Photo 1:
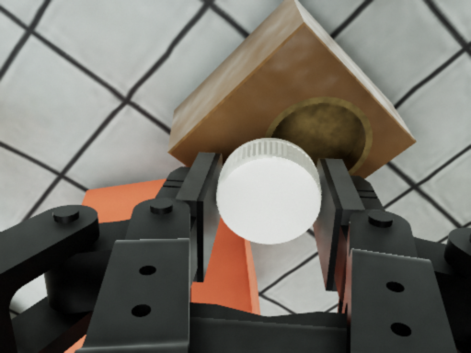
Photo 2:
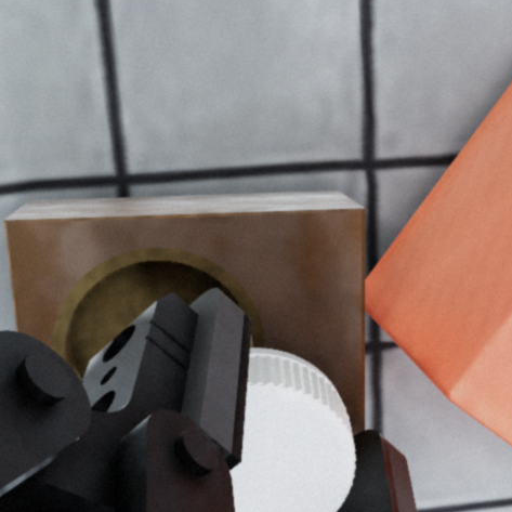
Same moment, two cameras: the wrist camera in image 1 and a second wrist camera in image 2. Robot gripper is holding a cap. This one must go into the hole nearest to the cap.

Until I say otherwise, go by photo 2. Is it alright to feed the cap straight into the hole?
No. Tilt the cap's tail end 3.0 degrees right and 10.9 degrees toward the camera, pivoting on its leading end. Move the cap 13.8 mm left and 10.0 mm toward the camera. Then guide it straight in.

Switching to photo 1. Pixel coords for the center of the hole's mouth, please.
[317, 146]

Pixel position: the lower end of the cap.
[268, 182]

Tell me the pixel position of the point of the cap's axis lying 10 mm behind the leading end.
[268, 199]

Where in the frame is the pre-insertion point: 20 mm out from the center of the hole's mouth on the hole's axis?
[329, 184]

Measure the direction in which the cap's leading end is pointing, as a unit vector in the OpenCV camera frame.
[0.07, -0.46, 0.88]

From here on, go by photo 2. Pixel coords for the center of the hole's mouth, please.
[160, 352]

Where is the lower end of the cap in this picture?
[253, 429]

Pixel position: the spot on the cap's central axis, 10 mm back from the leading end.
[256, 465]

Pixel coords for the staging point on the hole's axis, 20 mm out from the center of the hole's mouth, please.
[157, 390]

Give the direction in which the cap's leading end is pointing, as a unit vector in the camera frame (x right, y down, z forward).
[-0.10, -0.46, 0.88]

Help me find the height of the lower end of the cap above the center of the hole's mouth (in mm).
13.8 mm

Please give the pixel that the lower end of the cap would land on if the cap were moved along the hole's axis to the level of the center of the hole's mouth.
[247, 400]

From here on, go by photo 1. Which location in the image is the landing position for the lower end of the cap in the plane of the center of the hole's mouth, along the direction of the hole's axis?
[265, 156]
